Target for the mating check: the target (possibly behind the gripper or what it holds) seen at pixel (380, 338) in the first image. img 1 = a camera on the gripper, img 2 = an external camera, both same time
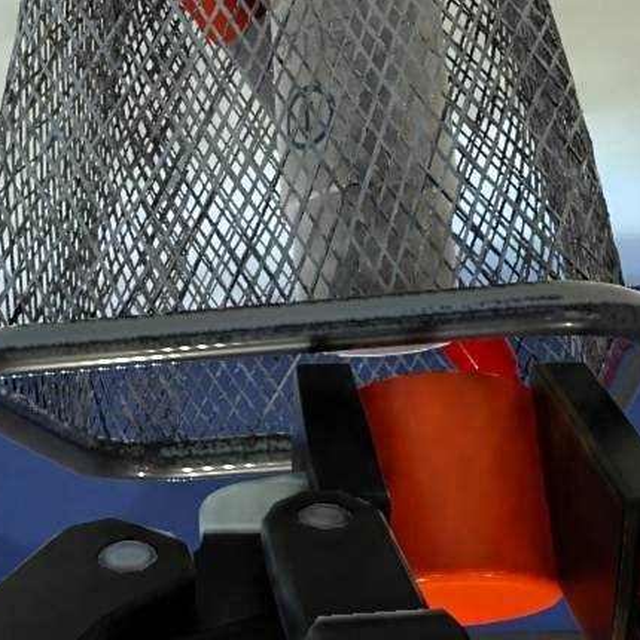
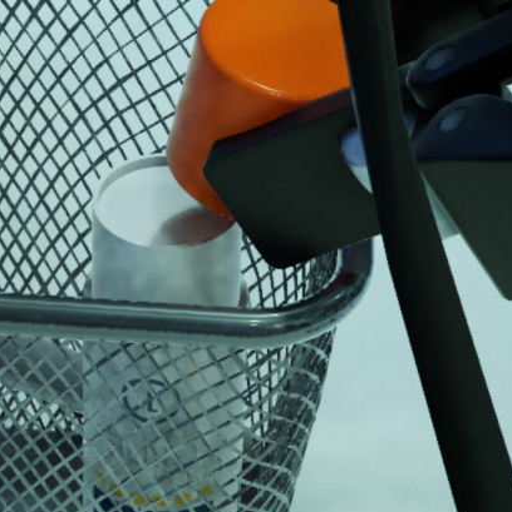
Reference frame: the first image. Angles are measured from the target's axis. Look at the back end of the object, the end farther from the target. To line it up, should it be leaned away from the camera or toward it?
Away
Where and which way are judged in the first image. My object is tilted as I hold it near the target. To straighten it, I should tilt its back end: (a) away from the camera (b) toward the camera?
a
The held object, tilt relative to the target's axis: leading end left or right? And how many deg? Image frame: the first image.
Left, 0.9 degrees
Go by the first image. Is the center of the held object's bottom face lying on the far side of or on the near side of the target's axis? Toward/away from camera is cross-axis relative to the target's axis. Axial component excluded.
Near side
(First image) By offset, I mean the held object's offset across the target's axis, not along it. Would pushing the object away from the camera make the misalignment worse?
No
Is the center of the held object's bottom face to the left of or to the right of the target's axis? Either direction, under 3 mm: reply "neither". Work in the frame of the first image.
Right
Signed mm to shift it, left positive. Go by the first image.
6.1 mm
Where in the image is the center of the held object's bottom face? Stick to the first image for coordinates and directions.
[431, 409]
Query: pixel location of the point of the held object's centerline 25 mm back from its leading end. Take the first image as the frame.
[452, 603]
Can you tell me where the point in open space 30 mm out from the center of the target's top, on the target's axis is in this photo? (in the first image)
[397, 552]
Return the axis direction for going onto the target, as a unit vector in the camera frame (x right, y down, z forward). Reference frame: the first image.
[-0.04, -0.94, 0.33]
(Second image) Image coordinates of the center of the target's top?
[167, 199]
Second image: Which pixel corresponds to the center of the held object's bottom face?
[252, 165]
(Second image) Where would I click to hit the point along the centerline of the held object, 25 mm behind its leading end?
[288, 40]
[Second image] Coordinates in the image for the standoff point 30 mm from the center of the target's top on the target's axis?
[171, 47]
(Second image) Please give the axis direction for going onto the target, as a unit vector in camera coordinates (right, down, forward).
[0.00, 0.75, 0.66]
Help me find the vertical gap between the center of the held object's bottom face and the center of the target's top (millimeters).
13.2 mm
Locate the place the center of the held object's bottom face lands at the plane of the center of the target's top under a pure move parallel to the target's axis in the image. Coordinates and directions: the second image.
[249, 231]
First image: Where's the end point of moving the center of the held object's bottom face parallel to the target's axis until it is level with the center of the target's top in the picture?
[422, 312]
